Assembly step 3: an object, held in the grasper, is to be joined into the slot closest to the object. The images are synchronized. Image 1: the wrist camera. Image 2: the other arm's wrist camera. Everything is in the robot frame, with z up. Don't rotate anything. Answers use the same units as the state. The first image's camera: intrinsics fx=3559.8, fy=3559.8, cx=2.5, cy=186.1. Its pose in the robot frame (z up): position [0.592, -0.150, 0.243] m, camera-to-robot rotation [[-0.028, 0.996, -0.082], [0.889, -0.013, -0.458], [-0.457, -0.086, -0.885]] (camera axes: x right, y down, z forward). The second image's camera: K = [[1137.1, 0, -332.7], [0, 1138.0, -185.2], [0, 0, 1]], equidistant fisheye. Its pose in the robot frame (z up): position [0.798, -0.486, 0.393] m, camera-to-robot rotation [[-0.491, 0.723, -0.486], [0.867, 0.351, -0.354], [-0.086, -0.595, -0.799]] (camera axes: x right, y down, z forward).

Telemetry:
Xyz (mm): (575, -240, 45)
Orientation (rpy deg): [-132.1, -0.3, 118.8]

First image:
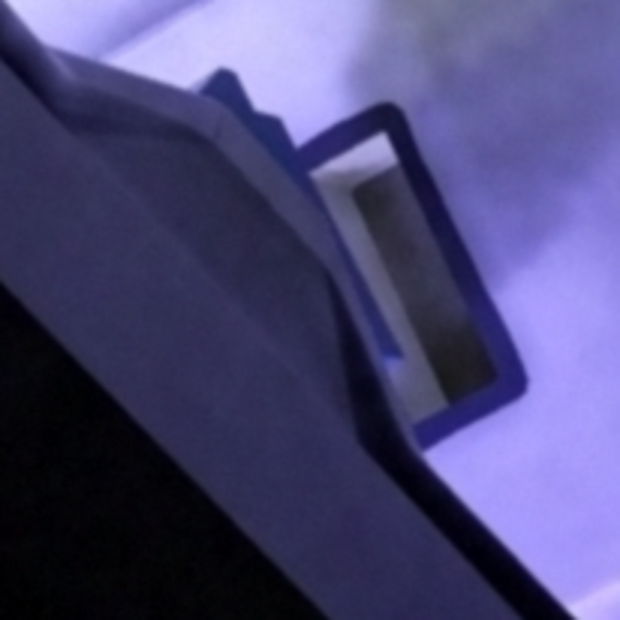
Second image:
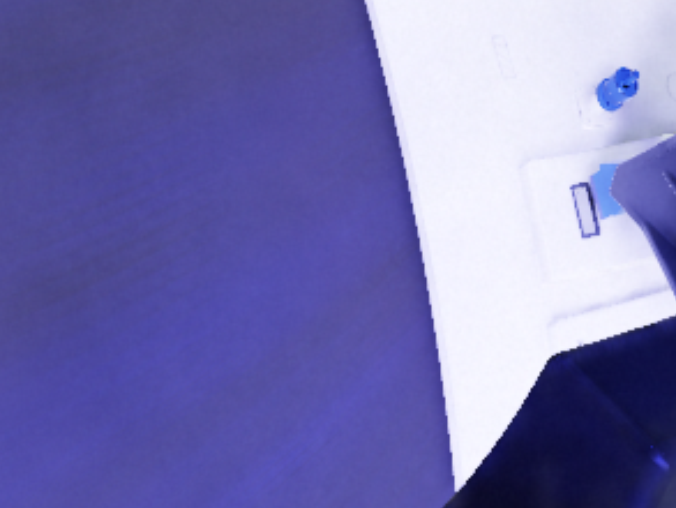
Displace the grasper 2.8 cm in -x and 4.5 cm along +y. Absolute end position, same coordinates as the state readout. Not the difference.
(547, -195, 45)

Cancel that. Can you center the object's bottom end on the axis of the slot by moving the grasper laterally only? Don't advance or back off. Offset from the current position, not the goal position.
(0, 2, 0)
